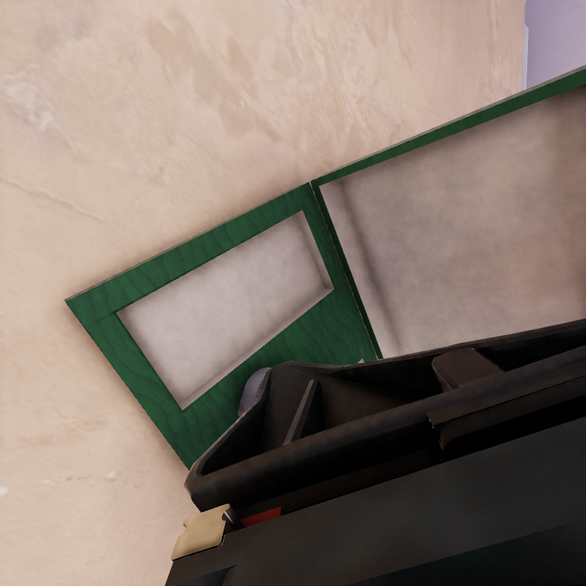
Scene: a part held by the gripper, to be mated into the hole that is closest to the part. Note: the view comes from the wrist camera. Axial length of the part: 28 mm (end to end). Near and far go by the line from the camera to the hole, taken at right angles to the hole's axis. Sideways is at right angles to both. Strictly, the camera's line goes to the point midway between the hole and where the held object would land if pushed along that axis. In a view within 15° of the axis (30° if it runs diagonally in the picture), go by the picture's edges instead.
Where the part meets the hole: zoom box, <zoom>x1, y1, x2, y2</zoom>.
<zoom>200, 310, 340, 450</zoom>
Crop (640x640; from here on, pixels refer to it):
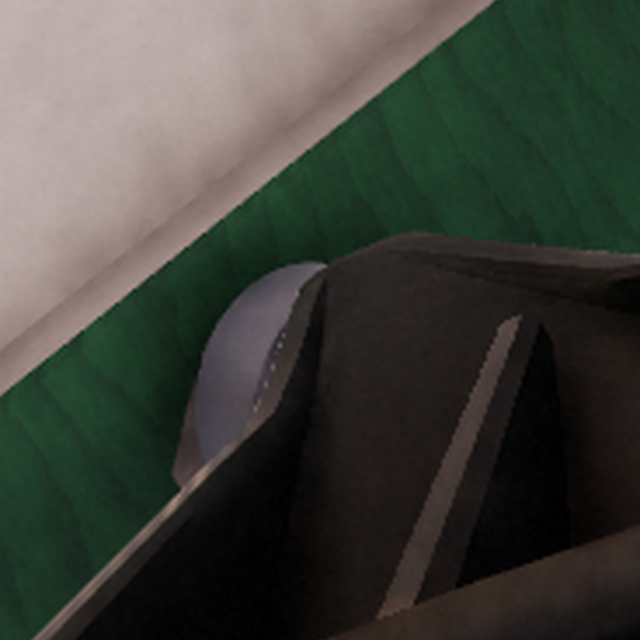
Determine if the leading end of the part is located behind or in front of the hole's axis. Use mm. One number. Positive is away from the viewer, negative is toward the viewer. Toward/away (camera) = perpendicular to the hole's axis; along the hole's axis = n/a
-5.1
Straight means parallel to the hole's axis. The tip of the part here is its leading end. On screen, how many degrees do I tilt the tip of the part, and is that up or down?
7°, up
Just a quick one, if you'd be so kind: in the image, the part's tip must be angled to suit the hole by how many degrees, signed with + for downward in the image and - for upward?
-7°
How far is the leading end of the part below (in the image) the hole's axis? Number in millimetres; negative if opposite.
-3.0
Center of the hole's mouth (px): (304, 424)
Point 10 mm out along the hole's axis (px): (356, 453)
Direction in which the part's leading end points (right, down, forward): [-0.64, 0.08, 0.77]
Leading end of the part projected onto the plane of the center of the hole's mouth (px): (284, 380)
